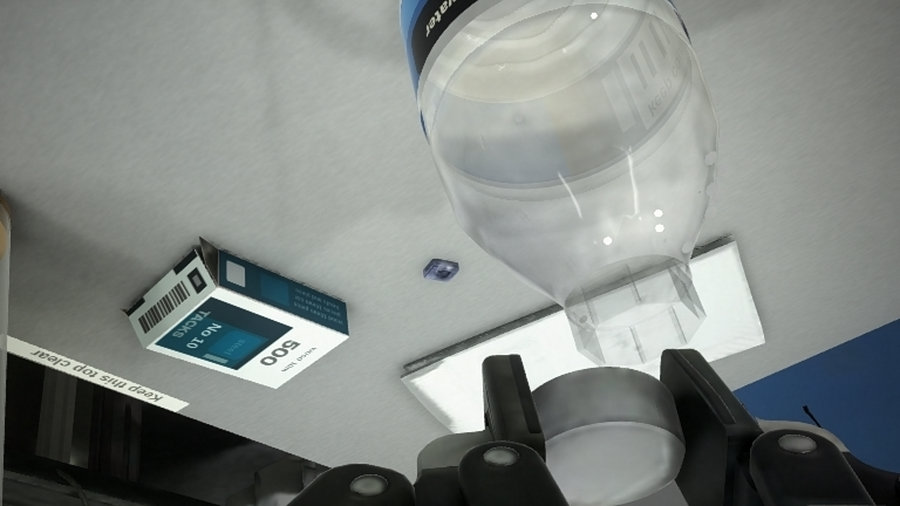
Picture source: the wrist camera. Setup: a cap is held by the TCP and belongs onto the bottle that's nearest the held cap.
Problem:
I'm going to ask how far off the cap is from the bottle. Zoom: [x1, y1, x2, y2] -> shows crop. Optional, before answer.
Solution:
[350, 66, 790, 506]
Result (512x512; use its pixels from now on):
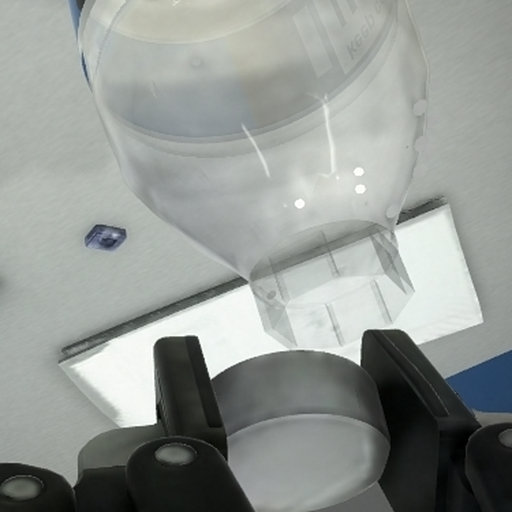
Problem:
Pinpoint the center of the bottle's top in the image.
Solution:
[339, 312]
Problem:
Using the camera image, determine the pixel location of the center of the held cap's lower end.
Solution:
[283, 402]
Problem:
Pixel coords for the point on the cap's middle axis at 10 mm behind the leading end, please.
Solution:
[293, 457]
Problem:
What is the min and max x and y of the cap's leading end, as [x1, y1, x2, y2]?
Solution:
[191, 346, 376, 452]
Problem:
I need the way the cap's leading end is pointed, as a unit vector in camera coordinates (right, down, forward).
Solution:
[-0.05, -0.71, 0.70]
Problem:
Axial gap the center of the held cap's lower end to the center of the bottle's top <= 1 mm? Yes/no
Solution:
No
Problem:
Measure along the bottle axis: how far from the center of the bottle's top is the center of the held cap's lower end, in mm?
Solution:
9.1 mm
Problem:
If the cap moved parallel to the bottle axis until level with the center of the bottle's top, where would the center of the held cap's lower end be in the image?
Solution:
[268, 353]
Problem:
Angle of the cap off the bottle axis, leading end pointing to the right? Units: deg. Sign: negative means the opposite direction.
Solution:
5
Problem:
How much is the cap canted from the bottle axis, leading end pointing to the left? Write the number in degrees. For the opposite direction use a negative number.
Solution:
-5
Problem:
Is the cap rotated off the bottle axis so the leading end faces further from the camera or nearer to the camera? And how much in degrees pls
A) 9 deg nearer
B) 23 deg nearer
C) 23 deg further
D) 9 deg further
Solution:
D
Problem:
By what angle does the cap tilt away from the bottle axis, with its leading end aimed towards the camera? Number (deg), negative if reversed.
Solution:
-9
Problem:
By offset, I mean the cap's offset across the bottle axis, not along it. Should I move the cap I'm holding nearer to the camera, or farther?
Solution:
I should move it nearer.
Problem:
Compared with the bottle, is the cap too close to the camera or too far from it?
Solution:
Too far
